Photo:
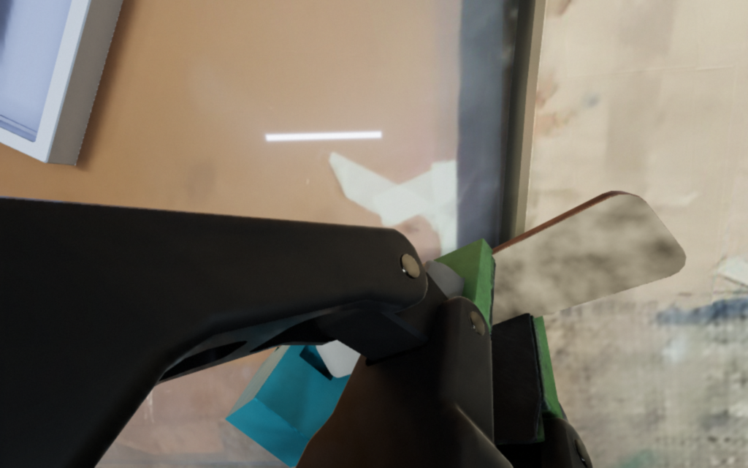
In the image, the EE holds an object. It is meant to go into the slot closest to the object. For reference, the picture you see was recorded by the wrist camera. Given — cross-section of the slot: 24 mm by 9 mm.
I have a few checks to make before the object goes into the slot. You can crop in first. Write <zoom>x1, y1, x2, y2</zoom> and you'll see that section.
<zoom>280, 320, 380, 420</zoom>
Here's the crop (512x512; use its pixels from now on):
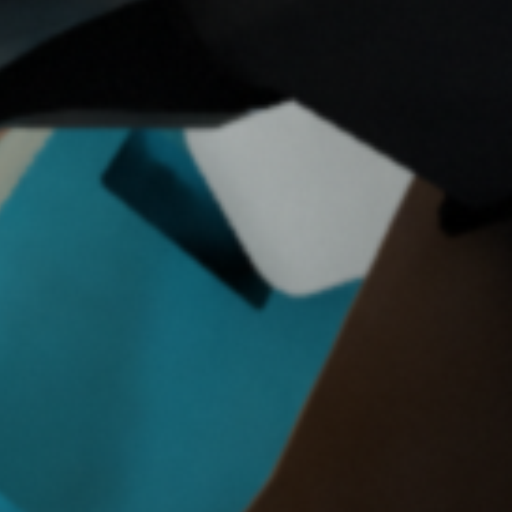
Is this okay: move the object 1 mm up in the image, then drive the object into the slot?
No. Swing the object's back end 7° up in the image, pivoting on its leading end. Twist it 19° counterclockwise, as seen from its back end. Then make that move, and push it straight in.
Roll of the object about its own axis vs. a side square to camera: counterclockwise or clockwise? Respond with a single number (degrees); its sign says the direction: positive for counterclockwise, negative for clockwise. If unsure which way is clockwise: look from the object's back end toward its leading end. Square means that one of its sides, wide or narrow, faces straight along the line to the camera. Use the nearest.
+18
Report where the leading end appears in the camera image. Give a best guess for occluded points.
(244, 188)
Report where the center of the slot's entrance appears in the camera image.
(199, 213)
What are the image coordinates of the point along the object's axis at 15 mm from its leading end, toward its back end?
(326, 155)
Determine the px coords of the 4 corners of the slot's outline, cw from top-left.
(139, 115), (294, 242), (261, 313), (97, 182)
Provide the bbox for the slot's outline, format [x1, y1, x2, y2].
[97, 115, 294, 313]
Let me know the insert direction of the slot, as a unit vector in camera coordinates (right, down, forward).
[-0.60, 0.59, 0.54]
